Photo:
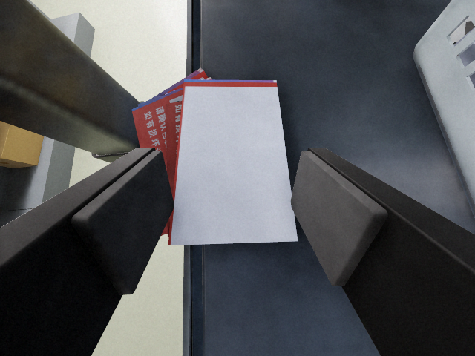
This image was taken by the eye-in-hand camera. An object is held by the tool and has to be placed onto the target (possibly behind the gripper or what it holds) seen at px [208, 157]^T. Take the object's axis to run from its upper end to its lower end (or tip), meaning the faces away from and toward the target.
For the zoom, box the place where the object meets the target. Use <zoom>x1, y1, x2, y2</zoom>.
<zoom>100, 10, 390, 300</zoom>
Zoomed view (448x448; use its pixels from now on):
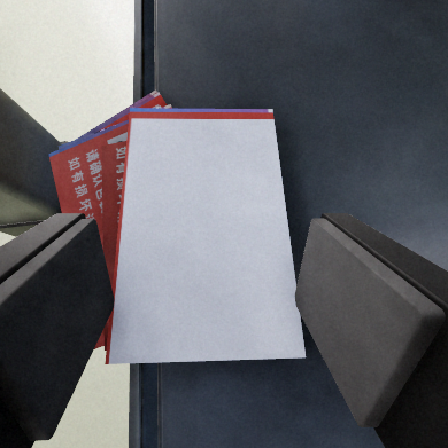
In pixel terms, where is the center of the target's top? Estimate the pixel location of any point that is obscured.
(167, 228)
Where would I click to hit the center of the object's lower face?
(204, 213)
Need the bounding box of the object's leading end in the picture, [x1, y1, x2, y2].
[105, 108, 305, 364]
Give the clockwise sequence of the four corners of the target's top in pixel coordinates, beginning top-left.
(100, 144), (224, 120), (254, 336), (102, 351)
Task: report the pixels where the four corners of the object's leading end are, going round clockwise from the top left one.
(130, 108), (272, 109), (305, 357), (105, 364)
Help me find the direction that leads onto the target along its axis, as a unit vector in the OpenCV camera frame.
[0.14, 0.20, 0.97]
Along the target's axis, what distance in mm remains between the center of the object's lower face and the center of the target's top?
11.9 mm
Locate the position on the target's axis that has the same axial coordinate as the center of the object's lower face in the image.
(156, 217)
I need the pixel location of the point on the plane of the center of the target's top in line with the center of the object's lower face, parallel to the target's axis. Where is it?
(209, 225)
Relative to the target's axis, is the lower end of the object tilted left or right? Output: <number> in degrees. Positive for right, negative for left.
-9.6
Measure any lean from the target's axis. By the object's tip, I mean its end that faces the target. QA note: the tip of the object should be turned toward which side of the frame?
Right
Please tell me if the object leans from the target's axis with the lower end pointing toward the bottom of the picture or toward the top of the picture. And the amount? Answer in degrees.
Down, 6.1 deg
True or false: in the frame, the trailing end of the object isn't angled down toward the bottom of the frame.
True
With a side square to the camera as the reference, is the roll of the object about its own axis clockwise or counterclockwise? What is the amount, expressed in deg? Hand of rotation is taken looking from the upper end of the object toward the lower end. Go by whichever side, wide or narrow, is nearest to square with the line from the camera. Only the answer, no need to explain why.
Counterclockwise, 1.0 deg
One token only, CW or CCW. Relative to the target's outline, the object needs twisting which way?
CCW
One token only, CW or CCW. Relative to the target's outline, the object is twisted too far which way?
CW
